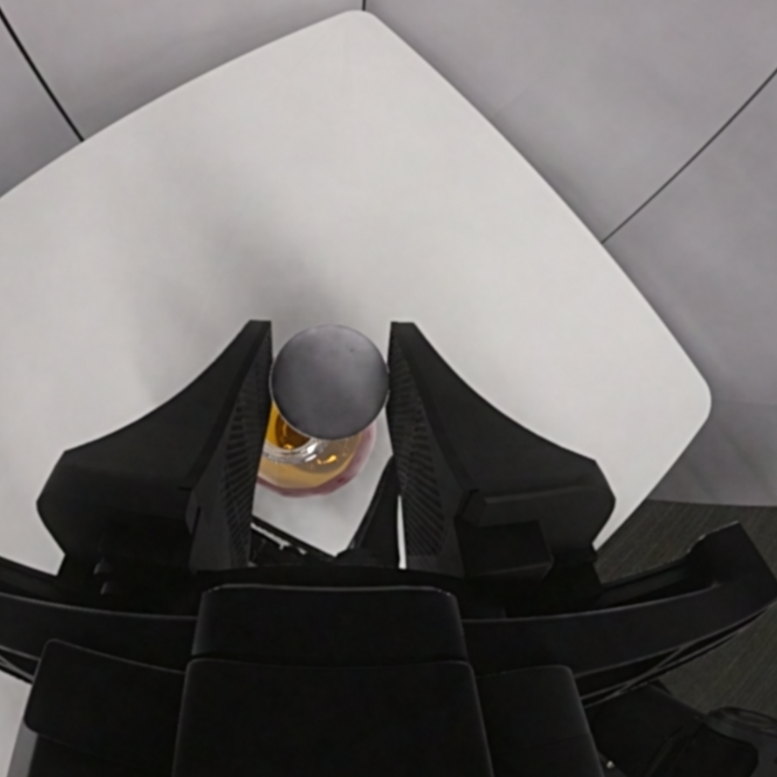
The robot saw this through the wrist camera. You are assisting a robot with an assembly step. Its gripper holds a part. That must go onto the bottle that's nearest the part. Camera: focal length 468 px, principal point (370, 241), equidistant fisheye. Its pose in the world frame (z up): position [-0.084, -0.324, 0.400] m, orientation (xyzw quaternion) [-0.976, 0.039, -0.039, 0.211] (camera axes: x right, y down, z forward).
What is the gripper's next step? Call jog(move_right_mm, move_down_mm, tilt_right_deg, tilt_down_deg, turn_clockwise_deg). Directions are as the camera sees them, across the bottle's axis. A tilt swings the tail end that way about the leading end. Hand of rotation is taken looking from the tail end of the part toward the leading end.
jog(-14.7, 7.9, 0, 0, 0)
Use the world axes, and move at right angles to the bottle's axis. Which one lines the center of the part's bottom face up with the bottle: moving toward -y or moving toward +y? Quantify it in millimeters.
6.5 mm -y
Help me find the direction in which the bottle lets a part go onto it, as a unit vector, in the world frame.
[0.00, 0.00, -1.00]
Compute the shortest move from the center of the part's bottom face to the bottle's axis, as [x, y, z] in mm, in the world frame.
[-15.4, -6.5, 0.0]
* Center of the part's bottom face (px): (330, 386)
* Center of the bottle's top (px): (282, 415)
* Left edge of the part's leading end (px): (276, 384)
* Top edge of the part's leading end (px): (332, 333)
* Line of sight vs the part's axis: 7°
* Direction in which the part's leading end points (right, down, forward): [-0.05, 0.41, 0.91]
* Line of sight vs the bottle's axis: 8°
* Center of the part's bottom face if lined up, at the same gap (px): (276, 412)
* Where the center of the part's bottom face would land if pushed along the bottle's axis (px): (331, 391)
